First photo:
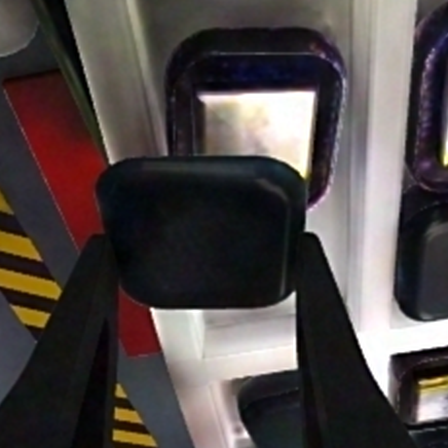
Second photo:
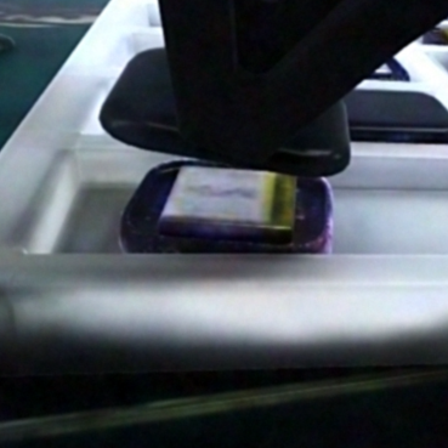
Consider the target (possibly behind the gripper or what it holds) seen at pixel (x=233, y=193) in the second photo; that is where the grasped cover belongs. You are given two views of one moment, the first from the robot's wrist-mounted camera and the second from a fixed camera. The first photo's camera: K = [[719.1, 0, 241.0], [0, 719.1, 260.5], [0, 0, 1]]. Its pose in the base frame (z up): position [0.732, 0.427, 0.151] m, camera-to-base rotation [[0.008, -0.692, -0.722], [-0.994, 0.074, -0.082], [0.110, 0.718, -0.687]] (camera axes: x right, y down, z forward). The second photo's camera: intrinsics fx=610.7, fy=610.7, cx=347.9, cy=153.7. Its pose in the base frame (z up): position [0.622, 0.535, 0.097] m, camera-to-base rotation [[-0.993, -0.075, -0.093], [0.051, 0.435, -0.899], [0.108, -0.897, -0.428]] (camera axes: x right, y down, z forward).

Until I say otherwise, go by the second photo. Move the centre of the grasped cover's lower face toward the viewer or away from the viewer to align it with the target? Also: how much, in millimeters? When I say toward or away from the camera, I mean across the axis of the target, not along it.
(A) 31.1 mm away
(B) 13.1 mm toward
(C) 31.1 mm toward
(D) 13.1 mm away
D

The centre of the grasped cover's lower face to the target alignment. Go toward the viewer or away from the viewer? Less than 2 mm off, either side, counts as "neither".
away

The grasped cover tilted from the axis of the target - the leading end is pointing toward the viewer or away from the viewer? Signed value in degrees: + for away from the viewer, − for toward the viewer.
+7

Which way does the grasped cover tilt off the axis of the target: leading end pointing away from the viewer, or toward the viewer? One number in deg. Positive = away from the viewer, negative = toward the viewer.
+7

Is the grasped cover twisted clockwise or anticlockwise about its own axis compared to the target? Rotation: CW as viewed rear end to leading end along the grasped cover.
anticlockwise

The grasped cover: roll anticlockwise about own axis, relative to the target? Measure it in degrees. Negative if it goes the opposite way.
+2

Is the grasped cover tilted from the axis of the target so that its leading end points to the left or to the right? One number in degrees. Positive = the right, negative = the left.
-7

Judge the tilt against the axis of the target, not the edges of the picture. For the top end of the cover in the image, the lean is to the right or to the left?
right

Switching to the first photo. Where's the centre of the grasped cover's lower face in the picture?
(205, 238)

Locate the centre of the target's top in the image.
(255, 147)

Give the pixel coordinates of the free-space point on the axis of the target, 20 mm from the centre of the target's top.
(267, 208)

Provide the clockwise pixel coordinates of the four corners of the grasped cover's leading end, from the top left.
(84, 155), (312, 153), (298, 301), (123, 302)

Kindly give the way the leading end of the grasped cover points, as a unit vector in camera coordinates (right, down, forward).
[0.00, -0.81, 0.59]

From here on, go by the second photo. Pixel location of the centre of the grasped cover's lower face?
(234, 111)

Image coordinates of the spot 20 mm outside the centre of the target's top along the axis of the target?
(235, 114)

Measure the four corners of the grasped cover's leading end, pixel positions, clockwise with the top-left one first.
(137, 49), (342, 91), (354, 187), (82, 139)

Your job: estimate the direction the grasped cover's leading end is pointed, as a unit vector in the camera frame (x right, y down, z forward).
[-0.25, 0.83, 0.50]

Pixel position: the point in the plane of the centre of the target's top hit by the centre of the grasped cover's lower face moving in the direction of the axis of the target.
(231, 223)

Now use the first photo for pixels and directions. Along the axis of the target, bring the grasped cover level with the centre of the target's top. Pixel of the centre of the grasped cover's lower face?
(196, 155)

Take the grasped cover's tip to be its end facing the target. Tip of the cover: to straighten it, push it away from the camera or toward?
Away

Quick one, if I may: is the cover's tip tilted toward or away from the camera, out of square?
Toward
